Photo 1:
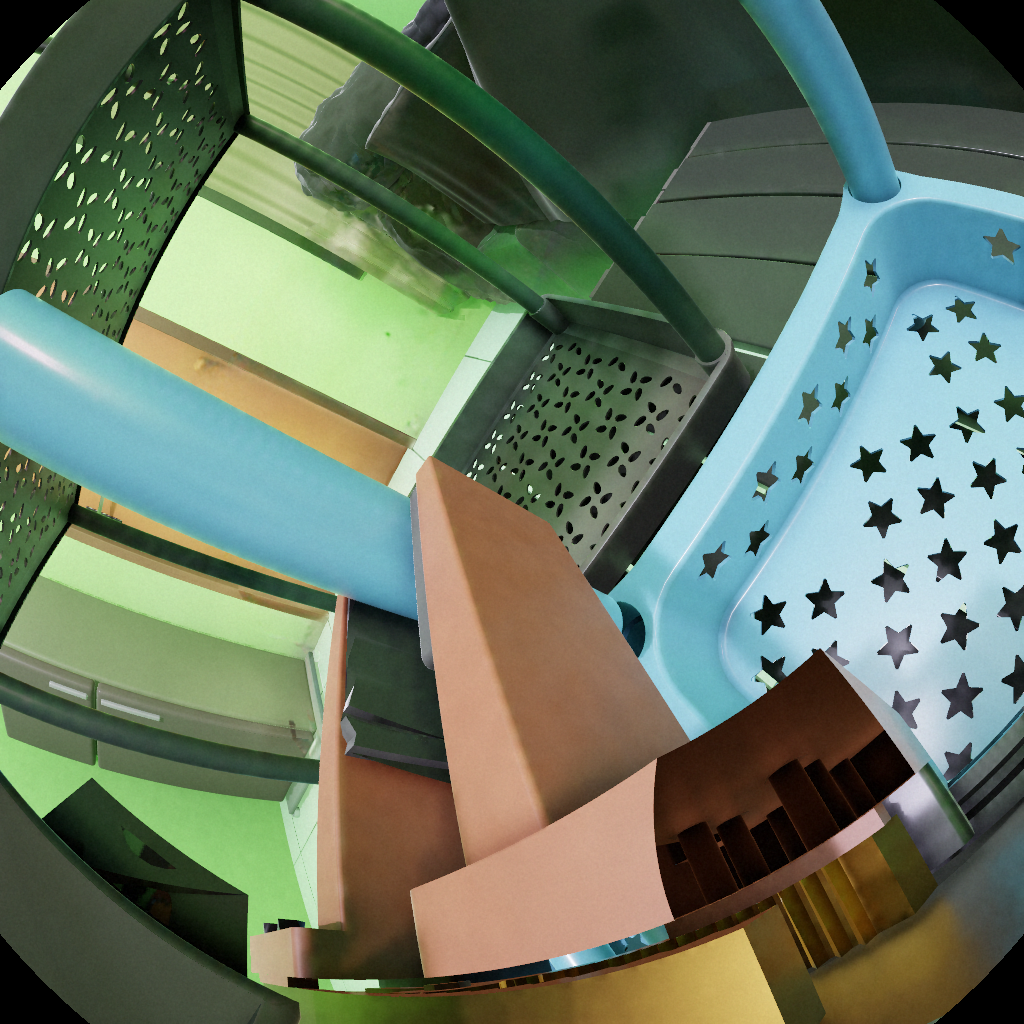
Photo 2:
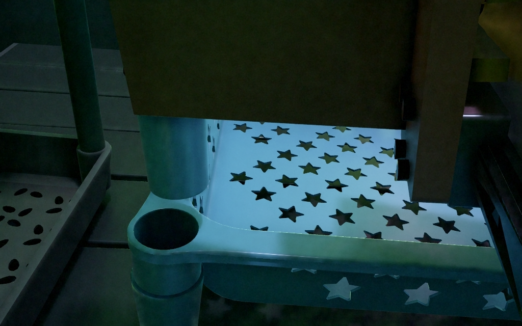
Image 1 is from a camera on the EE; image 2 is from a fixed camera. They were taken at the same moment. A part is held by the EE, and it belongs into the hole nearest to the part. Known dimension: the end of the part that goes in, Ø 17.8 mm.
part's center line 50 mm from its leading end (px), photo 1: [408, 559]
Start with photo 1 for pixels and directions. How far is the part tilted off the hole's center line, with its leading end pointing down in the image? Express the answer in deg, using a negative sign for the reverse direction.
3.6
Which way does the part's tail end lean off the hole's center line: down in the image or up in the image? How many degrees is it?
up, 3.6°
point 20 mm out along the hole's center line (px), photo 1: [564, 625]
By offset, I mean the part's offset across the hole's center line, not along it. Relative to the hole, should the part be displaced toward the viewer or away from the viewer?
Away from the viewer
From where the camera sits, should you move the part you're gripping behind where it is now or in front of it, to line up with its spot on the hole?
Behind
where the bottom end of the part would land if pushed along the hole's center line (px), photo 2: [179, 222]
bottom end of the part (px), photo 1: [595, 630]
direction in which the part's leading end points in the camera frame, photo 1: [0.75, 0.39, 0.54]
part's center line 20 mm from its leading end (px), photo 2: [173, 123]
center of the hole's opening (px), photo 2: [166, 227]
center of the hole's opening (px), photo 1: [613, 637]
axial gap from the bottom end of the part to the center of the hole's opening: 14.1 mm
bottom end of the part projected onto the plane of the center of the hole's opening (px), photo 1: [627, 638]
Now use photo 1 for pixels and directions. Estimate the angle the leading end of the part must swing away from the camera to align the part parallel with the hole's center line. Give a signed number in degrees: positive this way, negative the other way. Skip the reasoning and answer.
3.5
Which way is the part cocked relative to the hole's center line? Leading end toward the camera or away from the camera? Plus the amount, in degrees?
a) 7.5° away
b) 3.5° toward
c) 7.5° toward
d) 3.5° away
b
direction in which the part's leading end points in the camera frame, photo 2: [0.00, 0.87, 0.50]
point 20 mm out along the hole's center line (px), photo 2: [164, 172]
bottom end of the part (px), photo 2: [179, 185]
